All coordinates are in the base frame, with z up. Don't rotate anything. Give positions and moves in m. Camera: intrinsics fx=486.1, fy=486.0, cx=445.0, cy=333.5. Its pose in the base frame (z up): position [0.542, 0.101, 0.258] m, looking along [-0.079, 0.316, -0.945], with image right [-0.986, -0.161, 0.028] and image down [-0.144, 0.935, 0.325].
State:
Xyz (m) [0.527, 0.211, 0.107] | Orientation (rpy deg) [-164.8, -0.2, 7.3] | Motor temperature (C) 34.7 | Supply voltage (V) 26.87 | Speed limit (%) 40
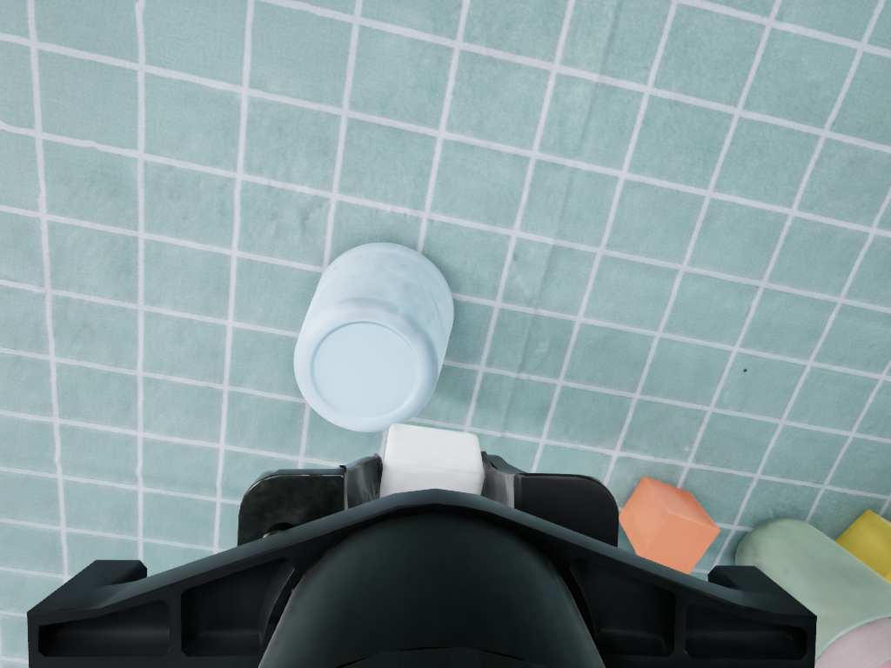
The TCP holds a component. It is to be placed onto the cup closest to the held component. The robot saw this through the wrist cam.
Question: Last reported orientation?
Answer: [-164.8, -0.2, 7.3]
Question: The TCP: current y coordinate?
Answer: 0.211 m
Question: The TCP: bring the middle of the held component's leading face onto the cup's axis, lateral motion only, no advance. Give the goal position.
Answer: [0.556, 0.183, 0.107]
